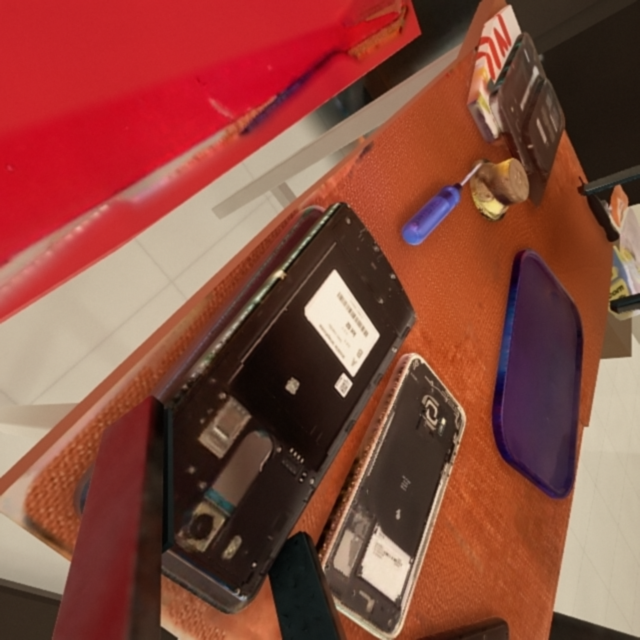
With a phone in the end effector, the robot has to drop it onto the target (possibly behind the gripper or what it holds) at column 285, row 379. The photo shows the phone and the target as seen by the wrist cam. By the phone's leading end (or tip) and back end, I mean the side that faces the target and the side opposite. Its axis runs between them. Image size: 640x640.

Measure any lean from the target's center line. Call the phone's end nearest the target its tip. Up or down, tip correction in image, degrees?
Down 8°
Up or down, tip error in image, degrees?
Up 8°
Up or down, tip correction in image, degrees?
Down 8°
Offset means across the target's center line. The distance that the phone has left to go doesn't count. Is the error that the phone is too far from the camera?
No
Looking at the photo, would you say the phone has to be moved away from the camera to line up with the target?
Yes
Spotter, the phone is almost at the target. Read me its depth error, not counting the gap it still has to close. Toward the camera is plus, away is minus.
+7.4 mm
